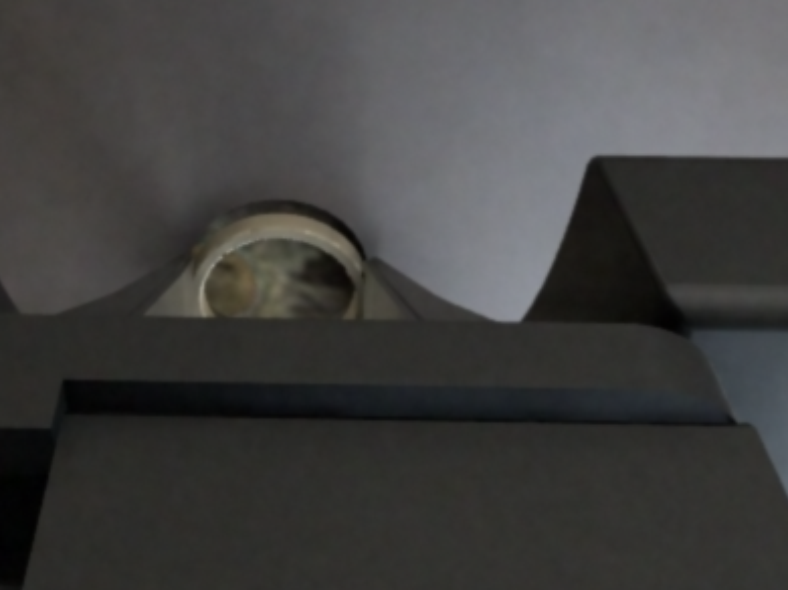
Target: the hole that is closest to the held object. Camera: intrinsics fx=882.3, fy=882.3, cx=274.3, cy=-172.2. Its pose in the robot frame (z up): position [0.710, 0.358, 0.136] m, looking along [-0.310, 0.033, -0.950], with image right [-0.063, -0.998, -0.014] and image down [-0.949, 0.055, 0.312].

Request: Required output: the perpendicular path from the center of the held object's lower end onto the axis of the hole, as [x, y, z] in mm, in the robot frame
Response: [2.0, 0.0, 0.0]

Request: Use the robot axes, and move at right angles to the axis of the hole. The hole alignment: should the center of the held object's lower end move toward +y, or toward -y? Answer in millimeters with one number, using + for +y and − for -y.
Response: 0

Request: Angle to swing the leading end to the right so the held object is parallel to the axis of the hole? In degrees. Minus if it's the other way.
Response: 0

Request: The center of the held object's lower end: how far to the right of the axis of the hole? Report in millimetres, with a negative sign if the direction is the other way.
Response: 0

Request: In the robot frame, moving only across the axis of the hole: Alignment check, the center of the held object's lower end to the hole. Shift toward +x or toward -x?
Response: +x

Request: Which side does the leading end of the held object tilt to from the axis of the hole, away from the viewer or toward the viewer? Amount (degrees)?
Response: 0°

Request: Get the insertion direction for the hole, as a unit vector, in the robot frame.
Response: [0.00, 0.00, -1.00]

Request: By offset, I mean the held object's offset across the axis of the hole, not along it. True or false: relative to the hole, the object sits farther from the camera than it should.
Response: True

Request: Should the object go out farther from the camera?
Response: No

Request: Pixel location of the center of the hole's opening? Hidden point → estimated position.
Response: (278, 272)

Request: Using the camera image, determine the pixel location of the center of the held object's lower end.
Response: (278, 285)

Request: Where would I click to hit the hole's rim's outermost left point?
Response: (188, 271)

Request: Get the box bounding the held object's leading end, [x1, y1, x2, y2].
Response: [190, 212, 368, 354]

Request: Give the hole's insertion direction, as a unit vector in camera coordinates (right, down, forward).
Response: [0.01, -0.31, 0.95]

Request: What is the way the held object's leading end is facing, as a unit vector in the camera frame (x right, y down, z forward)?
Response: [0.02, -0.31, 0.95]

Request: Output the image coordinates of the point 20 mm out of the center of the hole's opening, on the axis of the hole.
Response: (277, 379)

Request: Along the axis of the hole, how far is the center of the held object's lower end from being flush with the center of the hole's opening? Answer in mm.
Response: 1 mm

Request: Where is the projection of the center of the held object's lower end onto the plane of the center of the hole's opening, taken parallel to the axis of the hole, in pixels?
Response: (278, 282)

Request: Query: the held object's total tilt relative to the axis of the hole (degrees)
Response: 0
